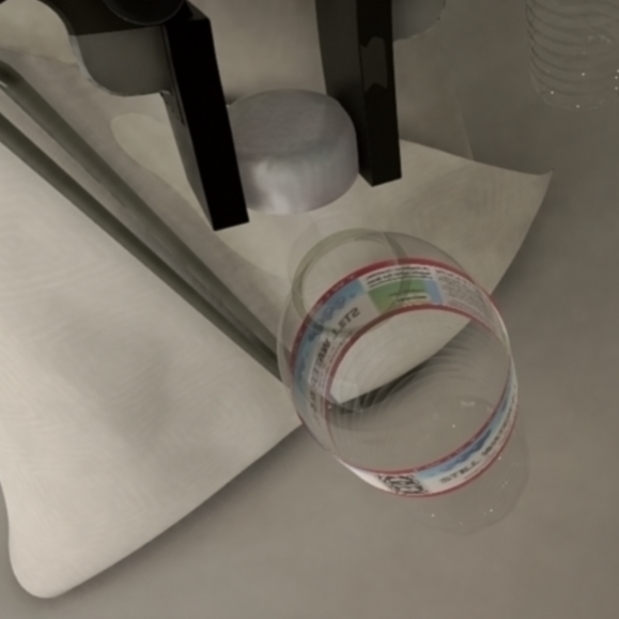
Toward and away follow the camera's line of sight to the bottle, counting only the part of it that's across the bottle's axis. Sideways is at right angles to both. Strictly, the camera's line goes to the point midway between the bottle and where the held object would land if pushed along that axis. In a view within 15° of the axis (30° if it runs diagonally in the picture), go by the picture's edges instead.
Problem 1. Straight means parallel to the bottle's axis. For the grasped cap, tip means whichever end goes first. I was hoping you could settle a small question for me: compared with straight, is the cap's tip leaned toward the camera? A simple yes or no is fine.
Yes
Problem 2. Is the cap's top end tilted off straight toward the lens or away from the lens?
Away from the lens, 7 degrees.
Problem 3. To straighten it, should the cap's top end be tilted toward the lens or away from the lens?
Toward the lens, 7 degrees.
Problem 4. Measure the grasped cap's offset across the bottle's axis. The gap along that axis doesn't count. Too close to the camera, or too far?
Too far.
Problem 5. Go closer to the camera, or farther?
Closer.
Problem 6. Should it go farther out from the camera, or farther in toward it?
Farther in toward the camera, 14.9 mm.
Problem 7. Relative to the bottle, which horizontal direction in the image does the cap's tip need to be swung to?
Right
